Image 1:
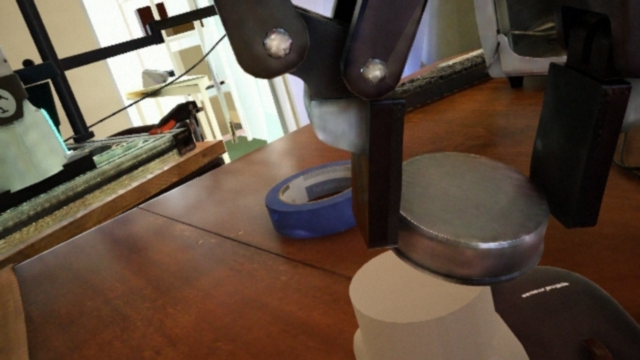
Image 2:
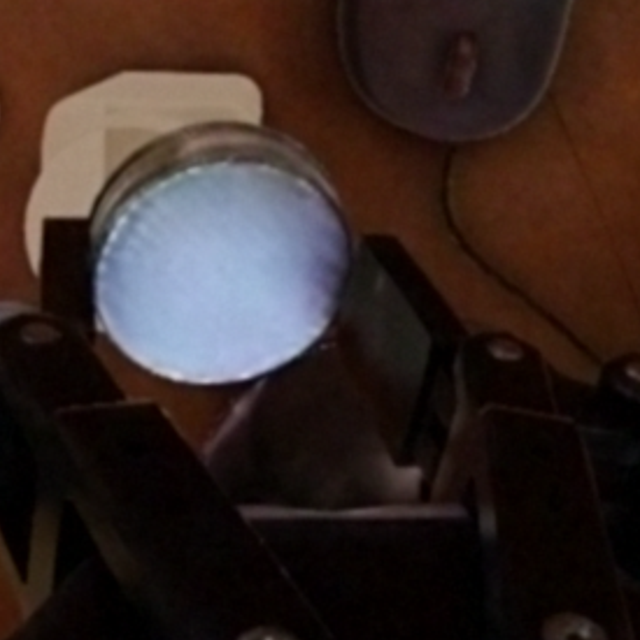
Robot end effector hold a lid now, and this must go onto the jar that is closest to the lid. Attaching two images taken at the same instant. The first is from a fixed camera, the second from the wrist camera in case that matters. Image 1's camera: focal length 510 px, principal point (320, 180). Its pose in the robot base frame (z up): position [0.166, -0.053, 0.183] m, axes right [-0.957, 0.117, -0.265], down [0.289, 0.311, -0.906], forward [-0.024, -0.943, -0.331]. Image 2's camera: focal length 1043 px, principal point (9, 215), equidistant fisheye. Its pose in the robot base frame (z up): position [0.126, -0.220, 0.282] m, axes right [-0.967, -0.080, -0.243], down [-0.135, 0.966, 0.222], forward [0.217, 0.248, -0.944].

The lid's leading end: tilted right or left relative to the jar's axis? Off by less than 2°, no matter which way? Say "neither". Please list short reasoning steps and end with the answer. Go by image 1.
Leading end at (458, 228)
10 mm back along its center line: (464, 198)
If it were straight, that would be at (452, 195)
The difference has a component of 11.1 px right
At about 3.88 px/mm, that's 11.1 / 3.88 = 2.9 mm
Its rear end leans asin(2.9 / 10) = 17° that way, so its leading end points left
=> Left
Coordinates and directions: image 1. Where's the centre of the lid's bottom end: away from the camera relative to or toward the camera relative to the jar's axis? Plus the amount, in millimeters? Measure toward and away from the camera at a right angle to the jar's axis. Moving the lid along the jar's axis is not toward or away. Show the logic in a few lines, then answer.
Image 1: leading end at (458, 228), jar at (415, 277)
Image 2: leading end at (213, 241), jar at (128, 233)
Let g be the gap along the axis, d the offset away from image 1's camera, and s the offset to the right in image 1
s ≈ 14.2 mm
In image 1 it looks 10.5 mm out along the axis: 0.84 g + 0.53 d - 0.03 s = 10.5
In image 2 it looks -5.8 mm out along the axis: 0.27 g - 0.95 d - 0.15 s = -5.8
Solving: g = 9.0 mm, d = 6.4 mm
=> Away, 6.4 mm
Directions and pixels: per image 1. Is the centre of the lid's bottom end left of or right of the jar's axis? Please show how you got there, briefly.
Leading end at (458, 228), jar at (415, 277)
Gap along the axis ≈ 8.9 mm
Pushed straight on, it lands at (464, 256)
Its miss has a component of 52.3 px right
Scale that way ≈ 3.68 px/mm
Offset = 52.3 / 3.68 = 14.2 mm
=> Right
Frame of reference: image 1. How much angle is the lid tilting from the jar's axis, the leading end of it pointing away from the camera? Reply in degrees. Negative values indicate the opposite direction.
+12
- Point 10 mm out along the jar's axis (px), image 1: (407, 246)
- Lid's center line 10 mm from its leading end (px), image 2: (222, 274)
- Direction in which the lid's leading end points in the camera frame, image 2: [0.02, -0.49, 0.87]
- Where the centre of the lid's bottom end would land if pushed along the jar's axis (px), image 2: (216, 228)
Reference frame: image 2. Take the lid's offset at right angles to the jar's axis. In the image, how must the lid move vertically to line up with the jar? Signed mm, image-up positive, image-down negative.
-1.8 mm
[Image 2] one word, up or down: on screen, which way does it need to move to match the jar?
down
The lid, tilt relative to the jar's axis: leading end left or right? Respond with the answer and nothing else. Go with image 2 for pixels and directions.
Left
